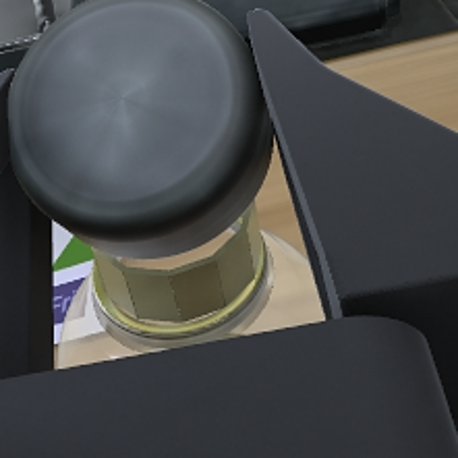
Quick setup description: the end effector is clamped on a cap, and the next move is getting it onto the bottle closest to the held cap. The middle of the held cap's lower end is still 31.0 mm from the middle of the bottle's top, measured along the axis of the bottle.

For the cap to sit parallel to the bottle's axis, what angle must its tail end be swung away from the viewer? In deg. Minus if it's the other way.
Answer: 29
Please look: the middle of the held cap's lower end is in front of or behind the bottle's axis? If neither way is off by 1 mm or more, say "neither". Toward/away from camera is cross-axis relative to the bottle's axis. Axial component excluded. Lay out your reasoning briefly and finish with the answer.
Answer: Leading end at (152, 137), bottle at (168, 208)
Gap along the axis ≈ 31.0 mm
Pushed straight on, it lands at (182, 259)
Its miss has a component of 53.2 px toward the viewer
Scale that way ≈ 3.61 px/mm
Offset = 53.2 / 3.61 = 14.7 mm
Answer: in front
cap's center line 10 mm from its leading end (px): (136, 116)
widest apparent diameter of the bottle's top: 171 px
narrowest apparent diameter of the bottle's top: 119 px
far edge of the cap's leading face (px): (117, 38)
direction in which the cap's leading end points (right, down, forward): [0.23, 0.39, 0.89]
